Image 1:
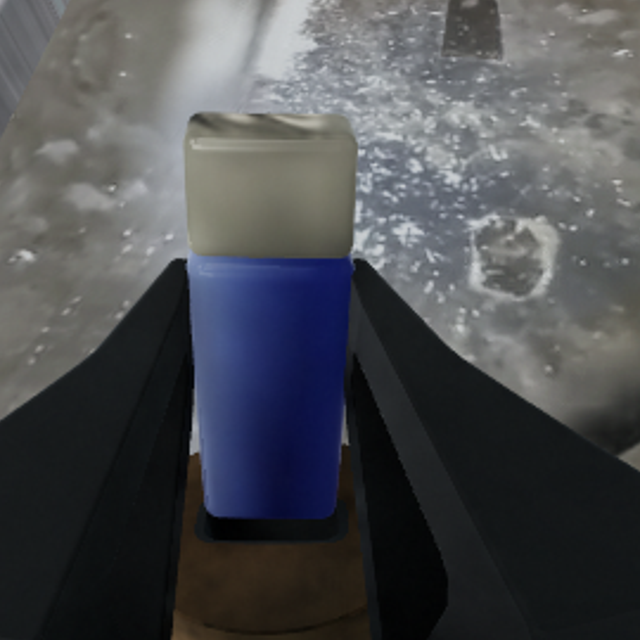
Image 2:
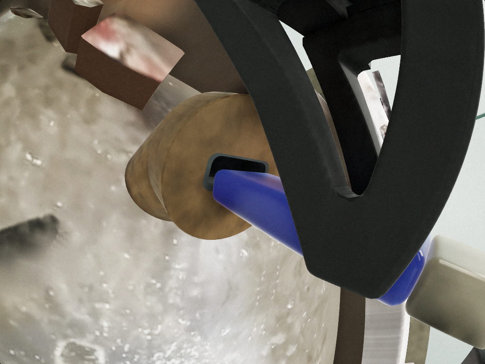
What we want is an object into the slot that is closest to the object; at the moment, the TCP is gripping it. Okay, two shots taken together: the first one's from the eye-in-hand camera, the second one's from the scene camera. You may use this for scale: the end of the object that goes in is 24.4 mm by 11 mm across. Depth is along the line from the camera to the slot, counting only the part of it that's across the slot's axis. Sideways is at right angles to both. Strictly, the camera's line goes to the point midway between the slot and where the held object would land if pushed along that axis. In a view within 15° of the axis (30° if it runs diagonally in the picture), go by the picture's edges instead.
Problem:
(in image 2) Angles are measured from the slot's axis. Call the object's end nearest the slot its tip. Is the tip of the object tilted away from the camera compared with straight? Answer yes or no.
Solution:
yes
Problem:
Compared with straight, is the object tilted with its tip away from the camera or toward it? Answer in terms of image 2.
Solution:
It's tilted with its tip away from the camera.
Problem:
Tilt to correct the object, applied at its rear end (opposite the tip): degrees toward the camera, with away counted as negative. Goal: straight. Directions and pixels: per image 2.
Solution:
-8°
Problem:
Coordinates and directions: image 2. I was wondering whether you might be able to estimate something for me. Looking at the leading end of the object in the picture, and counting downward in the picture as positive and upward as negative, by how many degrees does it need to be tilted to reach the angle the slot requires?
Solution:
-6°
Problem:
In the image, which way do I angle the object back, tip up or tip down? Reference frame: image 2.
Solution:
Tip up
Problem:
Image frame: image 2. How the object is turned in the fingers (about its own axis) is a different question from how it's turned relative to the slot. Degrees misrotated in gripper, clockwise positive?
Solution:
+2°
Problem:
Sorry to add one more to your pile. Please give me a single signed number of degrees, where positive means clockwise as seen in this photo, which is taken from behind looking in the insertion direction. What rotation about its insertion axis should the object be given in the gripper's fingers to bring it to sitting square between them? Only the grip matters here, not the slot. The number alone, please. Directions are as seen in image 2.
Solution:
-2
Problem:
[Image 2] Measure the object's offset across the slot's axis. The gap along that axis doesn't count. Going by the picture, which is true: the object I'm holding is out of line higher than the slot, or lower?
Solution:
lower
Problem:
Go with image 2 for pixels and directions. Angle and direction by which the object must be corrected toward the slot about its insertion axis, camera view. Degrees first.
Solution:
3° clockwise
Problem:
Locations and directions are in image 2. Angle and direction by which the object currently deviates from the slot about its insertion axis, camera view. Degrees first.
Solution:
3° counterclockwise
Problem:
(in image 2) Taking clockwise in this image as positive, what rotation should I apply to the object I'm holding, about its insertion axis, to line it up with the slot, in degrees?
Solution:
+3°
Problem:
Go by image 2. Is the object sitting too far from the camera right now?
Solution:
Yes
